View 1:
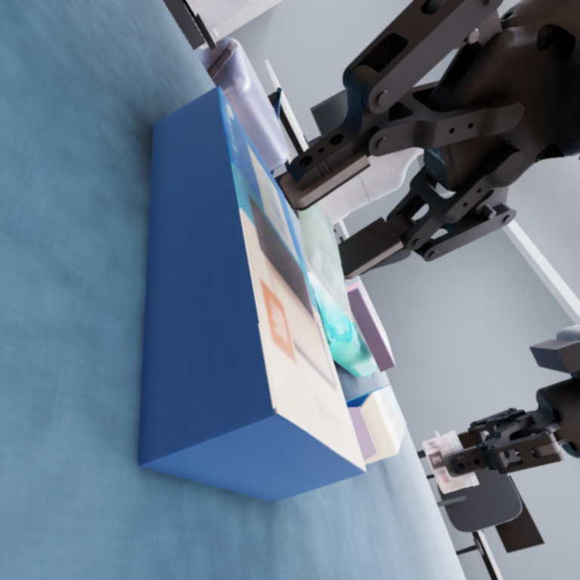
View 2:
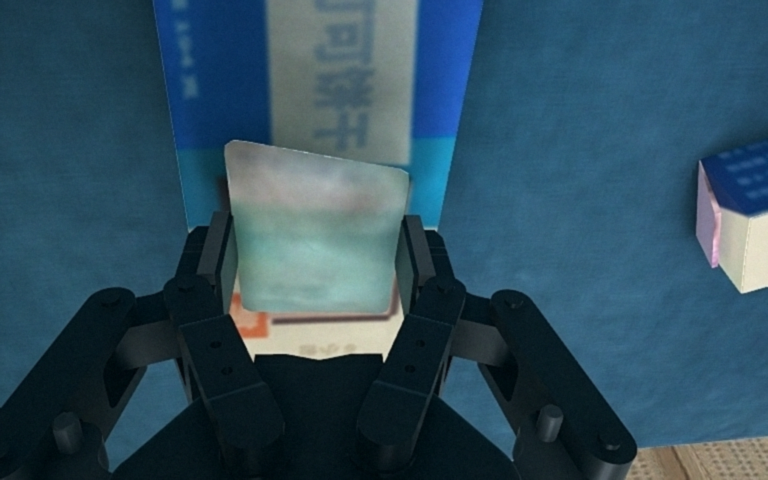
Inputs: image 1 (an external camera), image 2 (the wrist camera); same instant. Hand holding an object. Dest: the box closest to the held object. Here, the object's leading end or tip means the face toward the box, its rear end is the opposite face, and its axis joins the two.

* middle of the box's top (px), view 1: (283, 250)
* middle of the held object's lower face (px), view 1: (318, 233)
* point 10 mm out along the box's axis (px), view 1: (300, 242)
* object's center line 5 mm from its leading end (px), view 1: (326, 230)
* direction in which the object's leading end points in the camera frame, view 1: [-0.88, 0.34, 0.33]
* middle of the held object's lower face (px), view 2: (318, 238)
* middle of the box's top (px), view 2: (318, 198)
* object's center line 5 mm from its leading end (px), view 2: (318, 249)
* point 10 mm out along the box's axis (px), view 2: (319, 216)
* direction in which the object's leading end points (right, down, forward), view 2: [-0.06, -0.75, 0.66]
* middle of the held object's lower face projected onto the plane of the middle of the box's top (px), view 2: (316, 200)
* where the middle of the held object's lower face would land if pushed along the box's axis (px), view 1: (282, 250)

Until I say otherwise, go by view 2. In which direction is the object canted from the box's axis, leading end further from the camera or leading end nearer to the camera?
nearer

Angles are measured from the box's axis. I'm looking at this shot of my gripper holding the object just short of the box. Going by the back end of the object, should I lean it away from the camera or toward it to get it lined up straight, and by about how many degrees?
Toward the camera, 6°

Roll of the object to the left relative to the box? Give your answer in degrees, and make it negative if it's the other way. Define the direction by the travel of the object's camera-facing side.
0

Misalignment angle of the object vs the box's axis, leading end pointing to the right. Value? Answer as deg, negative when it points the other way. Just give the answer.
4

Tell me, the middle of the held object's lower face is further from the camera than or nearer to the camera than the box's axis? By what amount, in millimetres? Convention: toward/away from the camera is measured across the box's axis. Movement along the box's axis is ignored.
1 mm further

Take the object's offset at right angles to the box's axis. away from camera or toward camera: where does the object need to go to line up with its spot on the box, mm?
toward camera, 1 mm

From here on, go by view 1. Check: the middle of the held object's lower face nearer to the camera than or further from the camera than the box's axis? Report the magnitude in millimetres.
1 mm nearer

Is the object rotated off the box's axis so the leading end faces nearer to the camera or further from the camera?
further

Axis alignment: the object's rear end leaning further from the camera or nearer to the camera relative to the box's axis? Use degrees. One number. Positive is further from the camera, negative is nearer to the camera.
-7
